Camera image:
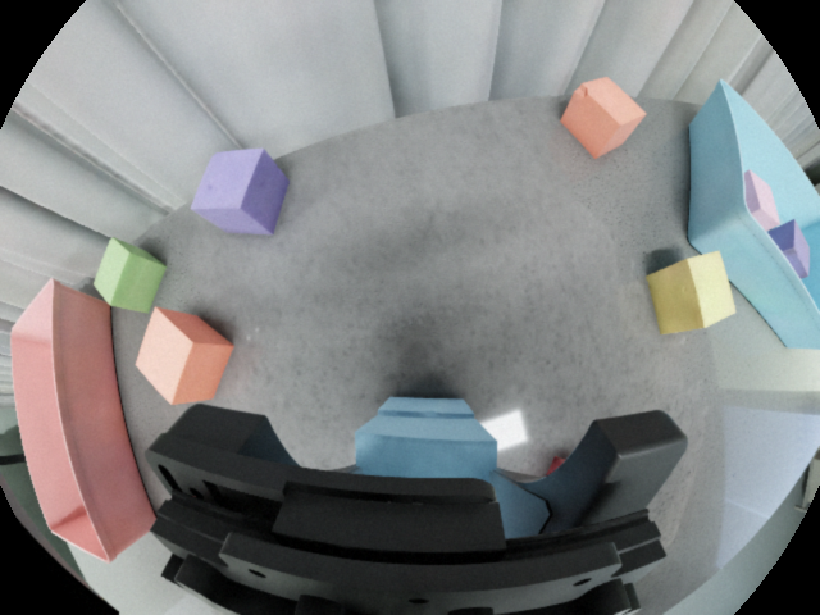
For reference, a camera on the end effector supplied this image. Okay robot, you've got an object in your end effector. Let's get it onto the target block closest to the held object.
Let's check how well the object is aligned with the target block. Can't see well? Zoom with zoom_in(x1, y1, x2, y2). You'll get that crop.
zoom_in(330, 390, 490, 550)
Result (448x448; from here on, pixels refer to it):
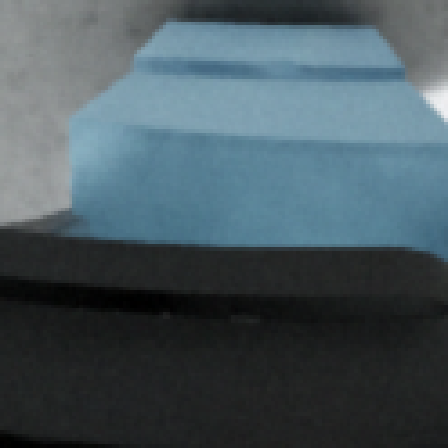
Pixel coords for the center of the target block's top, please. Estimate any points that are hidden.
[264, 199]
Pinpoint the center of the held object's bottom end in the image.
[264, 207]
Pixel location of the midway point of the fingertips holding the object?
[261, 218]
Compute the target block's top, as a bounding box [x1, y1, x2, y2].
[129, 54, 407, 324]
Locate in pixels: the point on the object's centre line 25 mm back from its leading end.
[263, 242]
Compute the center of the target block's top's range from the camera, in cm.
19.8 cm
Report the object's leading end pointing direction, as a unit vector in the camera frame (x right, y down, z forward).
[0.06, 0.22, 0.97]
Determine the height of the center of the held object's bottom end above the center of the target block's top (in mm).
2.9 mm
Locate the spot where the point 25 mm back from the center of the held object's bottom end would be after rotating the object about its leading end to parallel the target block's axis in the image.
[262, 251]
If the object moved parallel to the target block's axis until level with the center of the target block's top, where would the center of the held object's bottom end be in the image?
[264, 203]
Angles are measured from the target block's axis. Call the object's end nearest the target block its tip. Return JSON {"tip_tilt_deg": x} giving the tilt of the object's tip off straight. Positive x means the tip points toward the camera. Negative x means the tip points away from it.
{"tip_tilt_deg": -4.3}
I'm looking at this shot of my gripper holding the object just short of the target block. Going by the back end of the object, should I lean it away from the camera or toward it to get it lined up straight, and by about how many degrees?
Away from the camera, 4.3°
